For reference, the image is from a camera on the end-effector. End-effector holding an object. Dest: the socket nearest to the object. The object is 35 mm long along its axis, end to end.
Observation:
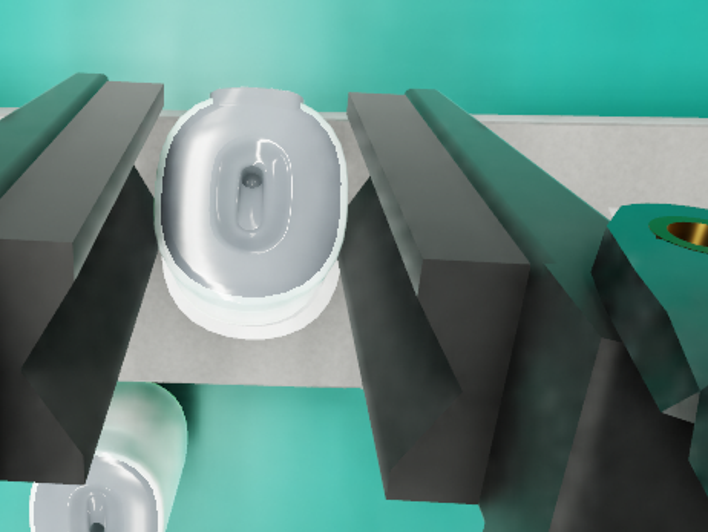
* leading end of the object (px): [248, 240]
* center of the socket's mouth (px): [251, 245]
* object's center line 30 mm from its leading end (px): [250, 203]
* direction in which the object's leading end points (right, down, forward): [0.00, 0.15, 0.99]
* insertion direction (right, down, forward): [0.05, -0.23, 0.97]
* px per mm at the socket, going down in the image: 5.3

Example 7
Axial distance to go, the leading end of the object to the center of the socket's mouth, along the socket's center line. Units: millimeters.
Hard to tell when looking along the axis: about 0 to 9 mm. A look from the side would help.
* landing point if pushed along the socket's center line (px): [249, 234]

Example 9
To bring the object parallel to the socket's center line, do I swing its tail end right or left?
left

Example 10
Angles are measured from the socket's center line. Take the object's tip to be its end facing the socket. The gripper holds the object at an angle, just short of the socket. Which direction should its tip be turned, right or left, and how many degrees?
Right, 2 degrees

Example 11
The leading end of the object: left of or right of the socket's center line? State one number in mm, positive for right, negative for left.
0

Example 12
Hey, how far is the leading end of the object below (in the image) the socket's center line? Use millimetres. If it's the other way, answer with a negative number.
-2

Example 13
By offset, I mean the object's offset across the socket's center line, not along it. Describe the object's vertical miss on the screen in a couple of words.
Too far up

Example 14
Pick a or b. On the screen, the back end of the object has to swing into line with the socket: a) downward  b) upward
a
